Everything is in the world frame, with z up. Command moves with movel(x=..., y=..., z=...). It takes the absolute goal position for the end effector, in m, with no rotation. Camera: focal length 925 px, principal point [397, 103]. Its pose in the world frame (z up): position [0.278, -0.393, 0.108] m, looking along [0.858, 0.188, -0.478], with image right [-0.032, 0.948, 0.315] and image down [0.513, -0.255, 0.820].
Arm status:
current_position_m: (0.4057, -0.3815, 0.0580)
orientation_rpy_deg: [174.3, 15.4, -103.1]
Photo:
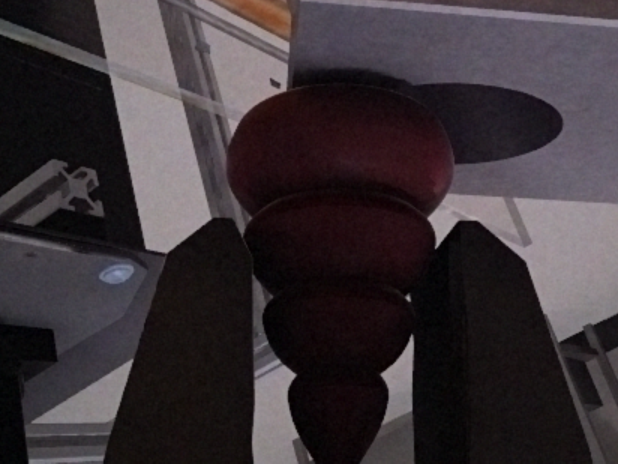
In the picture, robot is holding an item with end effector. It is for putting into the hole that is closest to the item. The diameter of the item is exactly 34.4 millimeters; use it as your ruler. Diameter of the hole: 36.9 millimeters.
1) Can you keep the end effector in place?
movel(x=0.4057, y=-0.3815, z=0.0580)
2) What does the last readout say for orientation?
[174.3, 15.4, -103.1]
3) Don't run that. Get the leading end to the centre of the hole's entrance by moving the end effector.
movel(x=0.4122, y=-0.3638, z=0.0601)
